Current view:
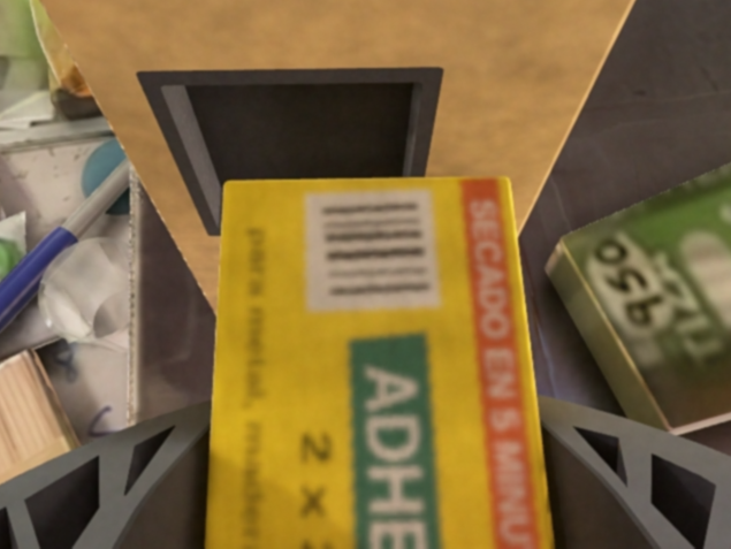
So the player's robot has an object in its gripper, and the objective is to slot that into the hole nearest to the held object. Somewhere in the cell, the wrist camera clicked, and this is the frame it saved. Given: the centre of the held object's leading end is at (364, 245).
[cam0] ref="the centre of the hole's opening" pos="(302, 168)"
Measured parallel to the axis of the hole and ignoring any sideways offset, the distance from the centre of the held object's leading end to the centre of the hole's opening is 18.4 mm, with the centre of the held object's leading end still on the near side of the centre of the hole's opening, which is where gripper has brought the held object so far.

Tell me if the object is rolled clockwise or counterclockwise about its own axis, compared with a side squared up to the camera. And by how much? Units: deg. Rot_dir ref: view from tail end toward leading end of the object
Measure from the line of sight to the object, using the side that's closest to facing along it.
Clockwise, 1°
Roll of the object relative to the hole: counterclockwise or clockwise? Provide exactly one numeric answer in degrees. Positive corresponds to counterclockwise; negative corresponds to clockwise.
0
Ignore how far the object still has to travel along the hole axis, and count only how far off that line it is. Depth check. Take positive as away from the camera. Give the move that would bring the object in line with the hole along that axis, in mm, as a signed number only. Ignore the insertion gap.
+5.3
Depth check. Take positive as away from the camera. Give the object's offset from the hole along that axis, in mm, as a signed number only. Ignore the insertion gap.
-5.3
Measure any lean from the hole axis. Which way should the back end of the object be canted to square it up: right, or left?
It should be canted left.
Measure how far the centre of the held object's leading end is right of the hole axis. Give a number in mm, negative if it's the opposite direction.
11.5
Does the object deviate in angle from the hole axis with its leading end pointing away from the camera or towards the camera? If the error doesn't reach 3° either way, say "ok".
ok
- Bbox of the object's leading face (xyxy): [222, 166, 507, 298]
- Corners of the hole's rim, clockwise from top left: (159, 85), (423, 82), (403, 226), (218, 229)
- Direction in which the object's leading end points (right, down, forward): [-0.04, -0.91, 0.41]
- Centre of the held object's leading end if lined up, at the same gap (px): (301, 256)
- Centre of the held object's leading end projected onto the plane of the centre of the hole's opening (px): (362, 155)
